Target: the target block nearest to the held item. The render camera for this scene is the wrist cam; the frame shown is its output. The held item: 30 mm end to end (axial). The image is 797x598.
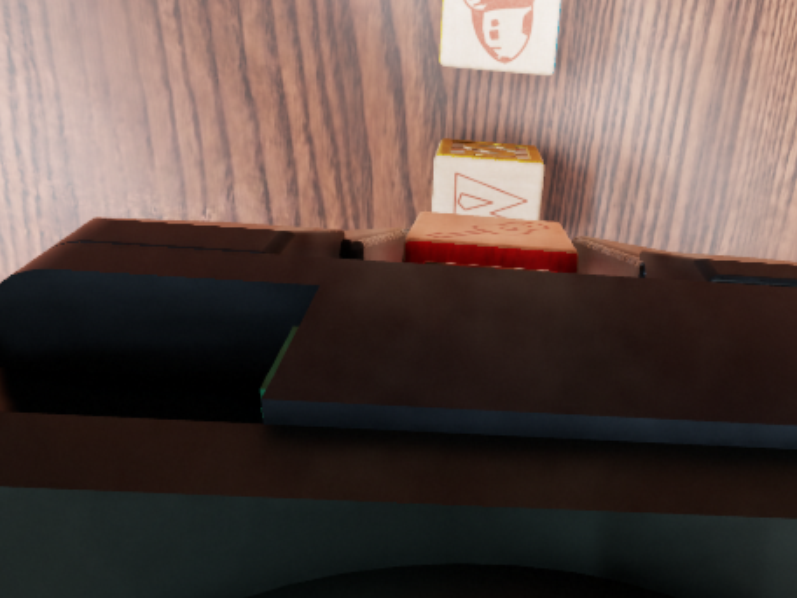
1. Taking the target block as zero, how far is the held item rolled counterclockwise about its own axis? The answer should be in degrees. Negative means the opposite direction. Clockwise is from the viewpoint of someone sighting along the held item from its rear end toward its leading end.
-1
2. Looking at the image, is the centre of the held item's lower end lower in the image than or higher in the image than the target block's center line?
Lower
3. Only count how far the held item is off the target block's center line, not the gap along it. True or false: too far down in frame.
True
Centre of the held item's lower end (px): (485, 284)
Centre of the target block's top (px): (486, 212)
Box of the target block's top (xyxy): [429, 153, 545, 267]
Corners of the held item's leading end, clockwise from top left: (418, 209), (562, 221), (548, 355), (410, 346)
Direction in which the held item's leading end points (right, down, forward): [-0.06, -0.24, 0.97]
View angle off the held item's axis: 15°
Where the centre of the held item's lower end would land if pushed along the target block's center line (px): (484, 225)
